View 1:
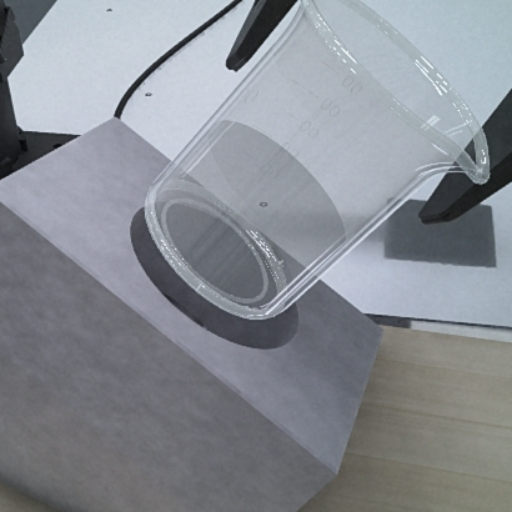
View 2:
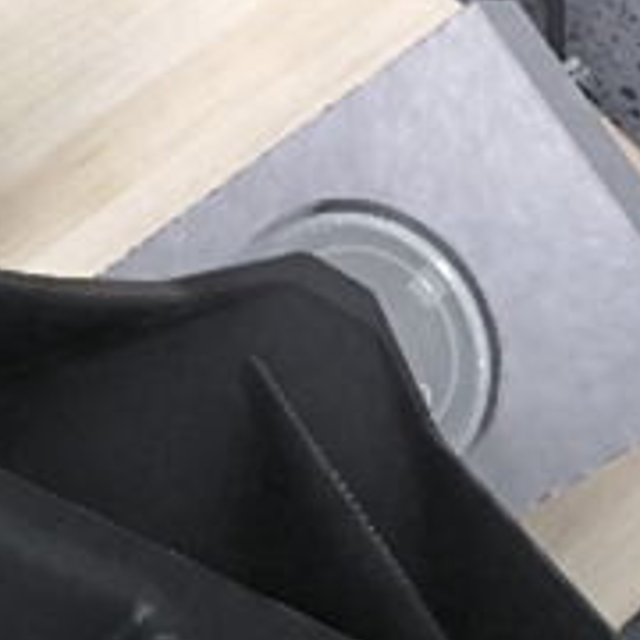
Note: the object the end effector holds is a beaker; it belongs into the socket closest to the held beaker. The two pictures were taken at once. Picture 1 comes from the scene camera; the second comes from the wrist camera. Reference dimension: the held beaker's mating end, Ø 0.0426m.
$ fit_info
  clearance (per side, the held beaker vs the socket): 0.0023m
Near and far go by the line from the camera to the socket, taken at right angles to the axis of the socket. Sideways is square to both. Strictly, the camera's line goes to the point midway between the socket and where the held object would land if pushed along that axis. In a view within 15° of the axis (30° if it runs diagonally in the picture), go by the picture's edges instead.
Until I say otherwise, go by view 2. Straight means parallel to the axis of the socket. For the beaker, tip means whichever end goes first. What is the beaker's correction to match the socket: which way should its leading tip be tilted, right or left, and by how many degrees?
Left, 4 degrees

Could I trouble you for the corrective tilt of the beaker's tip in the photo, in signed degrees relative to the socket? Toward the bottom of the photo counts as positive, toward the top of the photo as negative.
+3°

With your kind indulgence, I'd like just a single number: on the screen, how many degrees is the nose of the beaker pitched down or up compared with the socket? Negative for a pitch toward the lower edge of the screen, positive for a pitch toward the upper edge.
+3°

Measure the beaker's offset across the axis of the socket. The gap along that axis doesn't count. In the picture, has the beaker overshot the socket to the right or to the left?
It has overshot to the right.

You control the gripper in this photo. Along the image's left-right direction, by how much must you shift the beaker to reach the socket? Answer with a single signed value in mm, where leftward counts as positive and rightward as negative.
+2.9 mm

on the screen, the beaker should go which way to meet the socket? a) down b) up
a

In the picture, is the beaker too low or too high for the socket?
It's too high in the picture.

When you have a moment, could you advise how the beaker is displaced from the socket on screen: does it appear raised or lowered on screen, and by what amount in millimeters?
Raised, 1.9 mm
